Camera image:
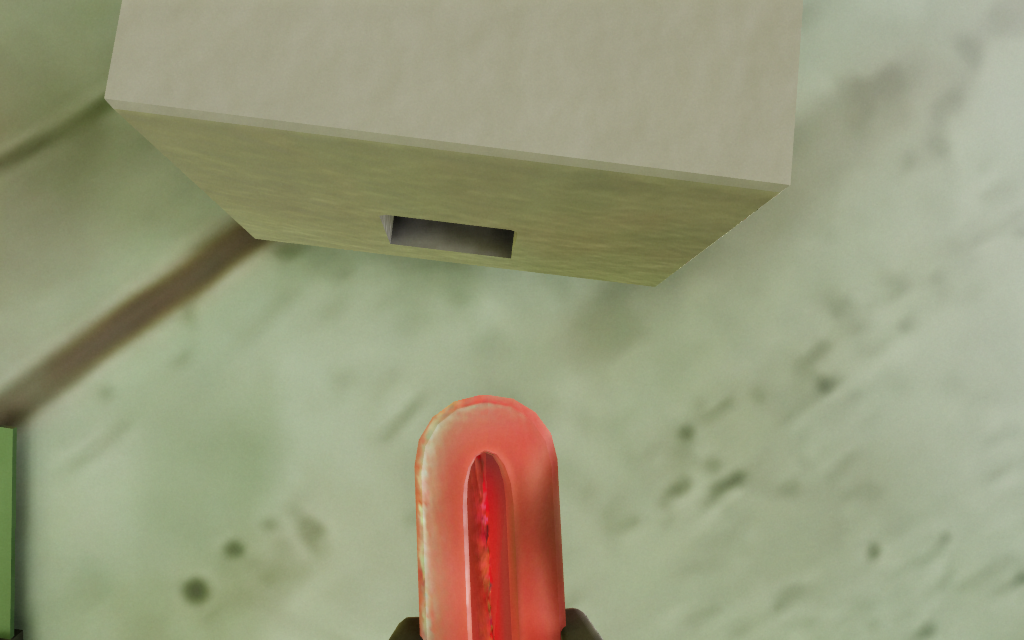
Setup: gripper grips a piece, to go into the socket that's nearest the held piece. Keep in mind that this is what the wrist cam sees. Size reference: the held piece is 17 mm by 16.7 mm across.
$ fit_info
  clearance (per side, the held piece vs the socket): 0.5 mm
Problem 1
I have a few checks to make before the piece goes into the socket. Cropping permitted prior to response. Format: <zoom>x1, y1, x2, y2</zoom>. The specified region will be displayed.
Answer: <zoom>220, 60, 800, 640</zoom>
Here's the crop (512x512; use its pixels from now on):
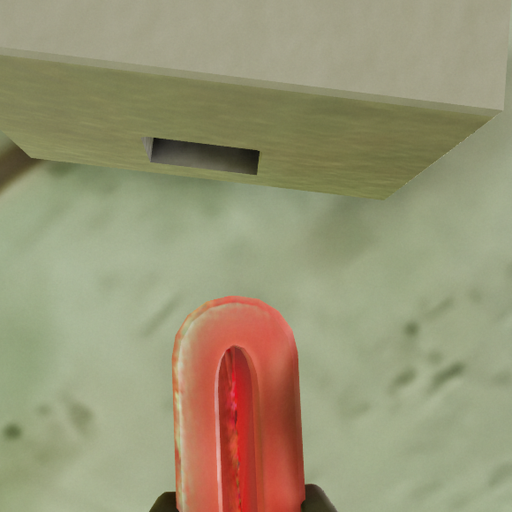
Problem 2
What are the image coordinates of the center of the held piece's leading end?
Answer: [231, 297]
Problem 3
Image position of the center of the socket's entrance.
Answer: [202, 157]
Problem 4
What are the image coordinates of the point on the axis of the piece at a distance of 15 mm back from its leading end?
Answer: [236, 402]
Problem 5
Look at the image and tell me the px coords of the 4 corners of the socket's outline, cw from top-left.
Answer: [139, 135], [263, 150], [256, 175], [150, 162]
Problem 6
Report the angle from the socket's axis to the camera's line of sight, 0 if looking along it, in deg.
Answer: 77
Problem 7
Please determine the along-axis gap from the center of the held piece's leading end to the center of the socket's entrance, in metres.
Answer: 0.0215
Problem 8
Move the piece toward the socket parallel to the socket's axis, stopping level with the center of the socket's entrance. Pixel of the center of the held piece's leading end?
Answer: [248, 153]
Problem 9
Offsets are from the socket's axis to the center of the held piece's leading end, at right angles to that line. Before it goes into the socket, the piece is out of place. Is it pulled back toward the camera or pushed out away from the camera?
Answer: Pulled back
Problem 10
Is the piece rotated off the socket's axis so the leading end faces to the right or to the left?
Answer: left
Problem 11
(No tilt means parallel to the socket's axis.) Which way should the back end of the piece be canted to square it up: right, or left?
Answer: It should be canted left.
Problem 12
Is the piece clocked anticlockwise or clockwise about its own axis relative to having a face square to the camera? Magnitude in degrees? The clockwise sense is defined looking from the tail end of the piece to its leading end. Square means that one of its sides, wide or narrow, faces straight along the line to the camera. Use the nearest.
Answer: 1° clockwise
